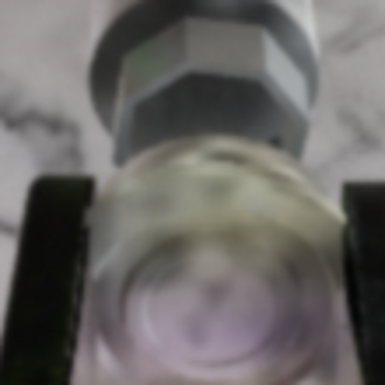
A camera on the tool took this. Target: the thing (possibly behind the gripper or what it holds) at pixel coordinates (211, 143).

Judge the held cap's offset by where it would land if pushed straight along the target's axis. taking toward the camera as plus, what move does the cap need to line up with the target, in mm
+2.6 mm
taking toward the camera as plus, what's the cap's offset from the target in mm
-2.6 mm
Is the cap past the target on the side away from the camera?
Yes
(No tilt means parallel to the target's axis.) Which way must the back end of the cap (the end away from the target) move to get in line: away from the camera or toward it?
Away from the camera
